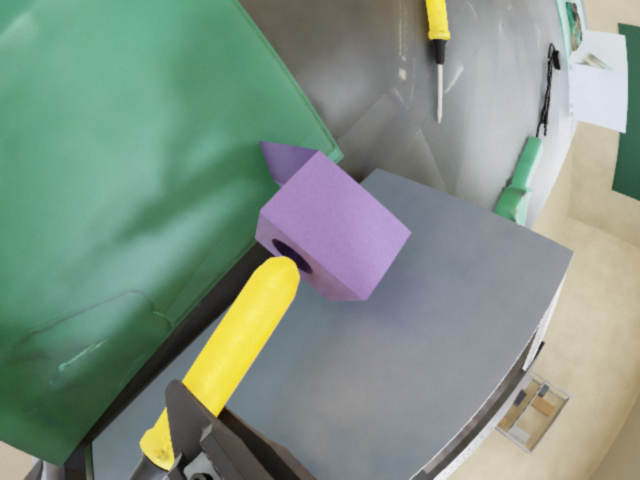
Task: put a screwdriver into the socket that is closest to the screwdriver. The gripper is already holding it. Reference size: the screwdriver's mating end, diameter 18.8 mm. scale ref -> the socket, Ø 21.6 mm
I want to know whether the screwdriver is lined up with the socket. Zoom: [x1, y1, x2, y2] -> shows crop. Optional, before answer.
[160, 200, 350, 390]
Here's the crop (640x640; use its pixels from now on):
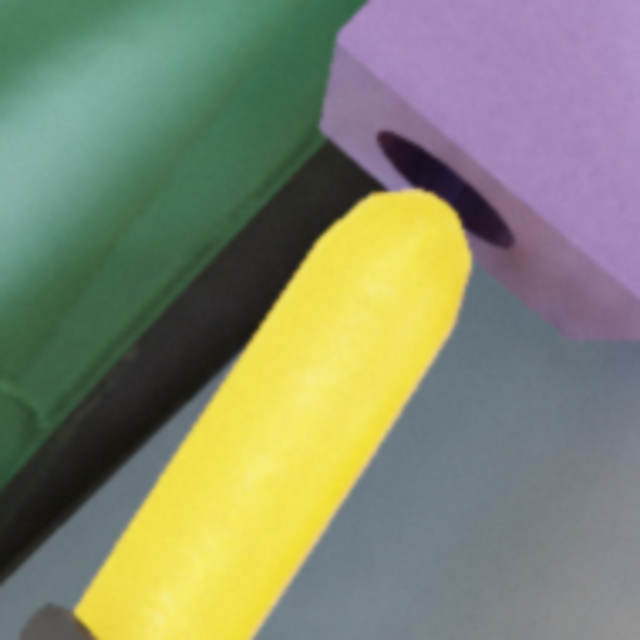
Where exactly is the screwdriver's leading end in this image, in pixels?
(436, 207)
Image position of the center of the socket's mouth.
(444, 191)
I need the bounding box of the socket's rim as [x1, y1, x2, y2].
[375, 130, 515, 248]
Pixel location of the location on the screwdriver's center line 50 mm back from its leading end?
(198, 556)
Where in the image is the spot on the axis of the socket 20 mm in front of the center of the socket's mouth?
(340, 317)
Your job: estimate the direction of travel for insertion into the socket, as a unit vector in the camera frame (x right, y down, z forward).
[0.60, -0.73, 0.33]
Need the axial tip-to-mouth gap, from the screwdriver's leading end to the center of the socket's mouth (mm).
2.3 mm
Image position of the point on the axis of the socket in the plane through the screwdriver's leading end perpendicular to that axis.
(433, 205)
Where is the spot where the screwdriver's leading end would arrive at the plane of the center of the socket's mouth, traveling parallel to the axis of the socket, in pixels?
(447, 193)
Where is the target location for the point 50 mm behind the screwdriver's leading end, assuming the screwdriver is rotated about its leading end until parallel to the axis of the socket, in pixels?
(174, 526)
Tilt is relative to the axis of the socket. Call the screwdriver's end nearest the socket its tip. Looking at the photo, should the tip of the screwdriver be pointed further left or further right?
It should be pointed further right.
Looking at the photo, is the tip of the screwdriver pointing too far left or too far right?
It's pointing too far left.
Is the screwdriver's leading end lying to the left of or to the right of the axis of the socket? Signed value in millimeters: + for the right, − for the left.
0.5
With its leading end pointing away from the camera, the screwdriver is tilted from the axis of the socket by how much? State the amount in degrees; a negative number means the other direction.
8
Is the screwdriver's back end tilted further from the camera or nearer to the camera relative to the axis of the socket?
nearer
